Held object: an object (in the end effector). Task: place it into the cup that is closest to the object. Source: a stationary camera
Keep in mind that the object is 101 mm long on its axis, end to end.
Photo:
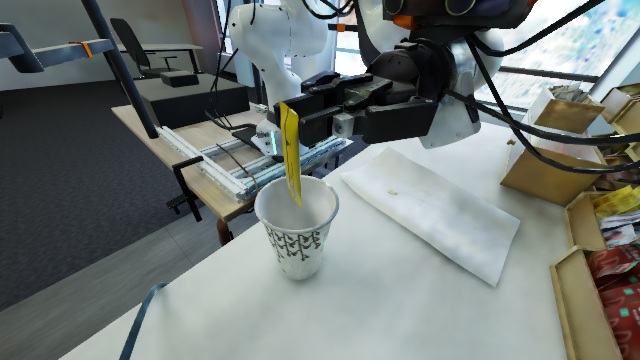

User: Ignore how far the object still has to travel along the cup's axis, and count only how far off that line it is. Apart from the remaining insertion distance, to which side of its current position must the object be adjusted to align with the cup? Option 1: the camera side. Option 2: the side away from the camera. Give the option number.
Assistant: 2
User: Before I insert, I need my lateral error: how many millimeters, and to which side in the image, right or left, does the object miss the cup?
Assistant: 3.2 mm, left
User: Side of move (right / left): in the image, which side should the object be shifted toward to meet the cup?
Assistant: Right
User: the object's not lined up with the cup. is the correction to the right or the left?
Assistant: to the right
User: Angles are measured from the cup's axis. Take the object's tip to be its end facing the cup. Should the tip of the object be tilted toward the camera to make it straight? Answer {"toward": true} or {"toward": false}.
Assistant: {"toward": true}
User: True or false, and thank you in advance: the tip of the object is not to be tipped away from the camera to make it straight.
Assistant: True
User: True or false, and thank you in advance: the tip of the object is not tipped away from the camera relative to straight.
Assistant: False
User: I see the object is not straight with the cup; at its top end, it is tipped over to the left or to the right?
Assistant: It is tipped to the left.
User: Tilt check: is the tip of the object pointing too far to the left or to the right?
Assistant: right
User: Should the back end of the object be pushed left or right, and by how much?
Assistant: Right, 1.7°
